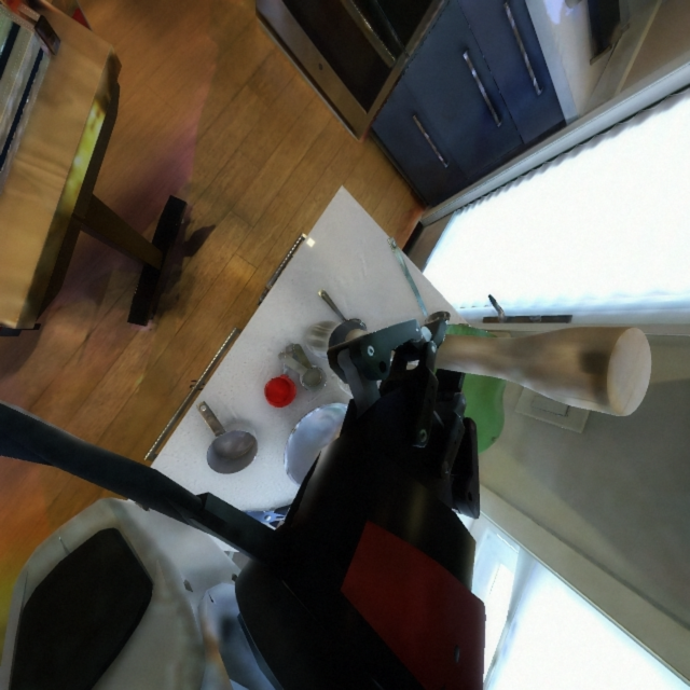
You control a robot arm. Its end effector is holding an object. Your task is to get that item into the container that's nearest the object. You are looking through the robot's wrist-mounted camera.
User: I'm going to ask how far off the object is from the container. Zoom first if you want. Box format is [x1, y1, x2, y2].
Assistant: [300, 280, 410, 390]
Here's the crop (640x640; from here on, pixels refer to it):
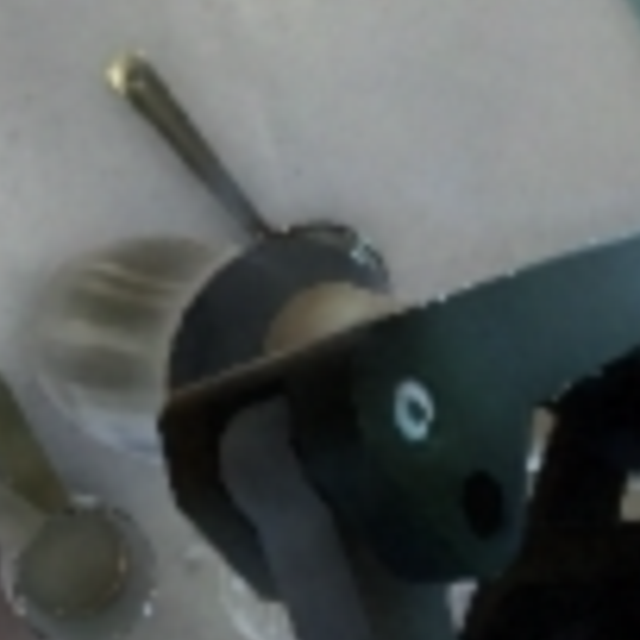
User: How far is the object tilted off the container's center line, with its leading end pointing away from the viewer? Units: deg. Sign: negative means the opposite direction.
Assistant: 6
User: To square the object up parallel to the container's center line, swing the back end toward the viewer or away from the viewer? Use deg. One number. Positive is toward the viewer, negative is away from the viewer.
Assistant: -6
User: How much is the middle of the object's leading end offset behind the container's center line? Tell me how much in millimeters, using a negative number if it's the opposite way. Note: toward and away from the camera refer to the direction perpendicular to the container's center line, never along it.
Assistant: 7
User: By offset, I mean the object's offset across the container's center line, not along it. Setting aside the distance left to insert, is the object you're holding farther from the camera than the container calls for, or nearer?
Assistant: Farther
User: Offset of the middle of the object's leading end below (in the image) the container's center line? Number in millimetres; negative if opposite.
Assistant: -8
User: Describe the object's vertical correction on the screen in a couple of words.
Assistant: Move it down
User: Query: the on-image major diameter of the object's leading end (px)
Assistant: 145 px
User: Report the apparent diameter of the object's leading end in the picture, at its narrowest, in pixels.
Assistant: 132 px
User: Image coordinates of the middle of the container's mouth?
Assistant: (296, 376)
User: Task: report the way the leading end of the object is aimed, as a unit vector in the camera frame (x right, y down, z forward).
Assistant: [-0.34, -0.06, 0.94]
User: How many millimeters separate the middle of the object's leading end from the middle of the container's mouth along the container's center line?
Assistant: Can't tell exactly from this far: about 0 to 10 mm. A closer look would help.
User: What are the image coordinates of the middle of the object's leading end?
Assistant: (330, 356)
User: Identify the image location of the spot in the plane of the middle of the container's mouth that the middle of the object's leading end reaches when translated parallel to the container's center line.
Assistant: (324, 355)
